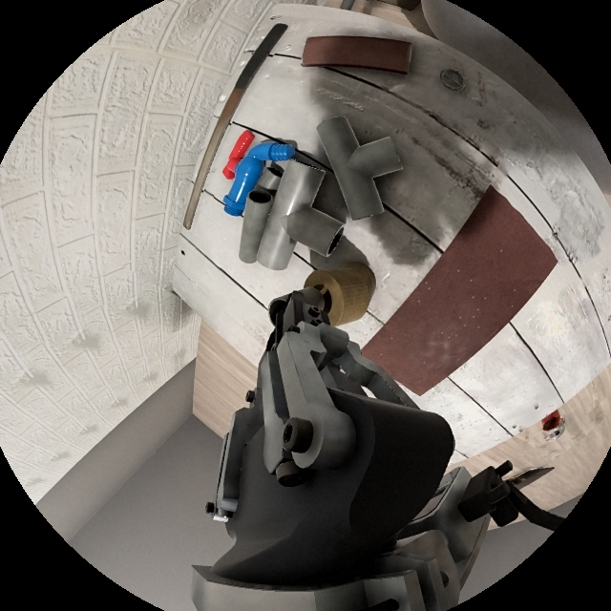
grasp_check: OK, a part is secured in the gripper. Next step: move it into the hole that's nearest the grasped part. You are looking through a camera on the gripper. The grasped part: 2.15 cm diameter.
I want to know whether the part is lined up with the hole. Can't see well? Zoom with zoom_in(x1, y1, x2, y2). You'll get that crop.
zoom_in(260, 240, 360, 340)
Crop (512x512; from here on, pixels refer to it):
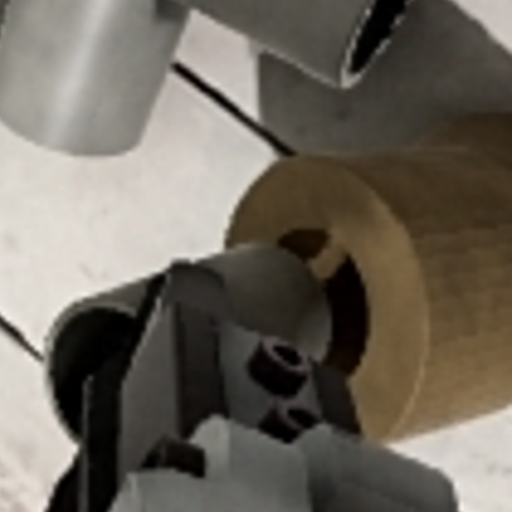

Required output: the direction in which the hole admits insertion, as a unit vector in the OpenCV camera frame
[0.78, -0.15, 0.60]

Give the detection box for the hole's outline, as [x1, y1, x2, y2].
[259, 227, 369, 390]

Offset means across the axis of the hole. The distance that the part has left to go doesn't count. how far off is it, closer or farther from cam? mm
farther, 2.7 mm

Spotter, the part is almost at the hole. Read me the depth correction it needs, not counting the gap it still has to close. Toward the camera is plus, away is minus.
+2.7 mm

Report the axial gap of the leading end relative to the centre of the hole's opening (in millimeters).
6.8 mm

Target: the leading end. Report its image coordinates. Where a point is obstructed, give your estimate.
(264, 315)

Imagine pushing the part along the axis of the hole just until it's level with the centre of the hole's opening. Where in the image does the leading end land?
(300, 309)

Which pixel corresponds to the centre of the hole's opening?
(311, 308)

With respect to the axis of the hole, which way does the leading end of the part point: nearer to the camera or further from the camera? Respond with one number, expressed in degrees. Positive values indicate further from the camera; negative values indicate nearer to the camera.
20

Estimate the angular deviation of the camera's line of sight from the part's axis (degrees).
32°

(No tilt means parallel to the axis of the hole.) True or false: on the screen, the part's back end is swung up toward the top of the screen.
False

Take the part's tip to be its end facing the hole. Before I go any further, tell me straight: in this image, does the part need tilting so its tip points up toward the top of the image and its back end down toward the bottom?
No
